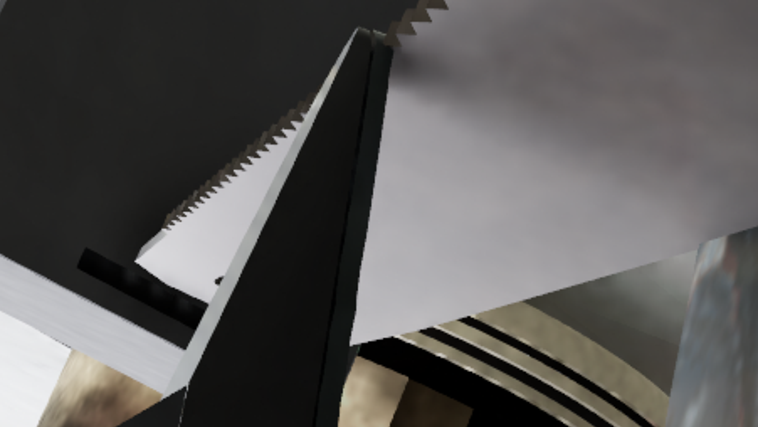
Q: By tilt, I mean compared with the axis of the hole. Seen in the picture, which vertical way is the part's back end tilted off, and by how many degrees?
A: Up, 4°
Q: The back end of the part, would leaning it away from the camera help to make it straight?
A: Yes
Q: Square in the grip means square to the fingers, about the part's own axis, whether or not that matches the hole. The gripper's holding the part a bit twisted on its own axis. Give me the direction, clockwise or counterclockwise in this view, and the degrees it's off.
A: Clockwise, 7°
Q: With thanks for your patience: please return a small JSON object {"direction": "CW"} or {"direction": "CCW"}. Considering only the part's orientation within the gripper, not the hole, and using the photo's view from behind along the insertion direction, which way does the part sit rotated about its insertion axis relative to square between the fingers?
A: {"direction": "CW"}
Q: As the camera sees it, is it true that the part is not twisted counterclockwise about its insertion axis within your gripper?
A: Yes
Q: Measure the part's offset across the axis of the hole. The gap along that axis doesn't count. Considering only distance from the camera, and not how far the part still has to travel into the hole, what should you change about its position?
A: Move it closer to the camera
